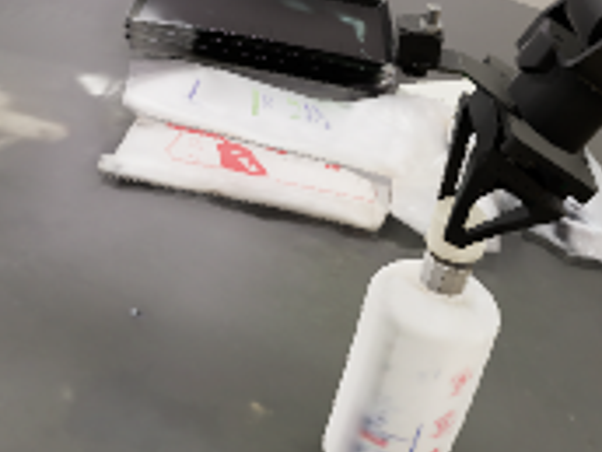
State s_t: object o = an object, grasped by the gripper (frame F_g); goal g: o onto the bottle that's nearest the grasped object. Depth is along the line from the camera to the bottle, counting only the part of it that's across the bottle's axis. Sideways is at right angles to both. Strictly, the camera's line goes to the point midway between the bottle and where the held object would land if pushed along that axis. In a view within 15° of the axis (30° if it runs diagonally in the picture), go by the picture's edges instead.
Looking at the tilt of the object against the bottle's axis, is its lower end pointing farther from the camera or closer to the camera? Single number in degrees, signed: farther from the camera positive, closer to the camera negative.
9

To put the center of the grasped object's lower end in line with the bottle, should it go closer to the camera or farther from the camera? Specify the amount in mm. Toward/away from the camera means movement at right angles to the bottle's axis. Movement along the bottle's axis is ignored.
Hard to tell from this view: probably between 10 mm closer and 11 mm farther. A closer look or another angle would help.

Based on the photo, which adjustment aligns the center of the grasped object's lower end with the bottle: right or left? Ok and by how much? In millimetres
Unclear from this view: somewhere between 3 mm left and 7 mm right. I'd look again from closer, or from another side.
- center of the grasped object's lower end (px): (455, 244)
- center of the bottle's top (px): (449, 257)

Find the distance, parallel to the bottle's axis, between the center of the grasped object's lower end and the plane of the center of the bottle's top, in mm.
Hard to tell from this far: about 0 to 24 mm. A closer look would settle it.
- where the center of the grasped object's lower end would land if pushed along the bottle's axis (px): (451, 254)
